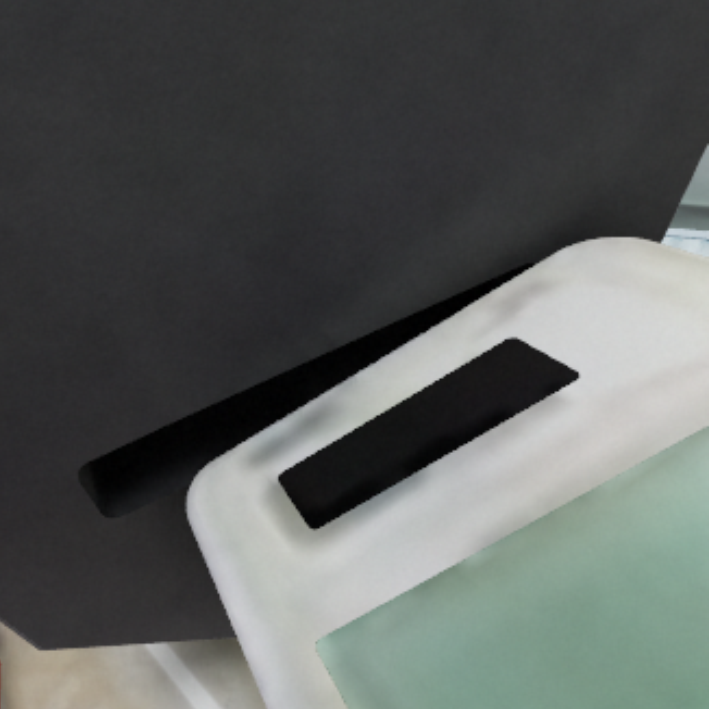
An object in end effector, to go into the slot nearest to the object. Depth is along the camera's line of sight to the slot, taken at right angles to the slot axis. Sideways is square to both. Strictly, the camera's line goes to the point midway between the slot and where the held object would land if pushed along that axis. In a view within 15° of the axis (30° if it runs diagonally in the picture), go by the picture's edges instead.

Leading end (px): (378, 378)
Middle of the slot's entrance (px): (314, 395)
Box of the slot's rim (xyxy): [70, 255, 540, 522]
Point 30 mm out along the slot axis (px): (460, 546)
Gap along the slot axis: 0.1 cm
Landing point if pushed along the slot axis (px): (374, 374)
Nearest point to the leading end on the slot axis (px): (318, 399)
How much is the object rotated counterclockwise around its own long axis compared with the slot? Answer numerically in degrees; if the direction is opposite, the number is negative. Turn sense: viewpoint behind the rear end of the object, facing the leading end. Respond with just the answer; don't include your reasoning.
11
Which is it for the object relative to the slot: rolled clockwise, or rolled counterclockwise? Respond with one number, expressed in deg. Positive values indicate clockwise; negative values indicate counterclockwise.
-11
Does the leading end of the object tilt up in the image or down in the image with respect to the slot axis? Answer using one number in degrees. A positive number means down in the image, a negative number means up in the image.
-1
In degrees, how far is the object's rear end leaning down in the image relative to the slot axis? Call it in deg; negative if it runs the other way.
1
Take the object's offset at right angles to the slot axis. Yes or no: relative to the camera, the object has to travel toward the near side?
Yes
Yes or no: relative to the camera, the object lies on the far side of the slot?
Yes
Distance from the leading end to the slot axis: 1.1 cm
